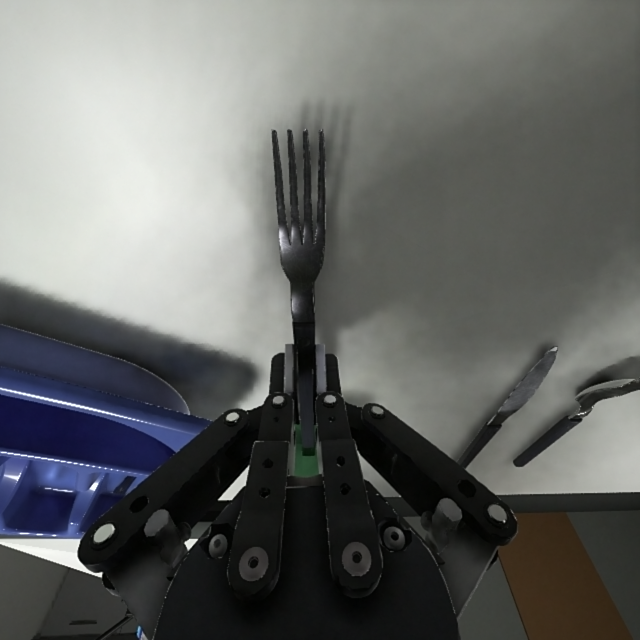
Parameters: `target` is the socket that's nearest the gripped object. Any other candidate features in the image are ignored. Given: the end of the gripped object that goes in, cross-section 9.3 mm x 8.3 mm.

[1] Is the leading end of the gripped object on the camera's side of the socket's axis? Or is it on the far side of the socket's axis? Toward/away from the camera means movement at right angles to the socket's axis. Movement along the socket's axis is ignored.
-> far side
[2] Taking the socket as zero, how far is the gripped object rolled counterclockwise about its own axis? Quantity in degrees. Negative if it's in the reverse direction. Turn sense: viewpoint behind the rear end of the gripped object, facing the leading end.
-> 1
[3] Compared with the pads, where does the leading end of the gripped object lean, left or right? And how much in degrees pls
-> 0 deg
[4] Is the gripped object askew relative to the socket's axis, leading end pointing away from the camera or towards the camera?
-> towards
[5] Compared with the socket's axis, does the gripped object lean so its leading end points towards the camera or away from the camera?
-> towards
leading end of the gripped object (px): (308, 444)
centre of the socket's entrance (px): (308, 449)
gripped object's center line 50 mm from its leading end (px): (306, 399)
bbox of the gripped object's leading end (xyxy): [302, 439, 314, 448]
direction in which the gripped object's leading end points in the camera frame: [0.00, 0.81, 0.59]
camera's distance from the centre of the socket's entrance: 23.9 cm
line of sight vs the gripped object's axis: 32 deg
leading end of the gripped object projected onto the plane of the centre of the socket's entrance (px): (308, 445)
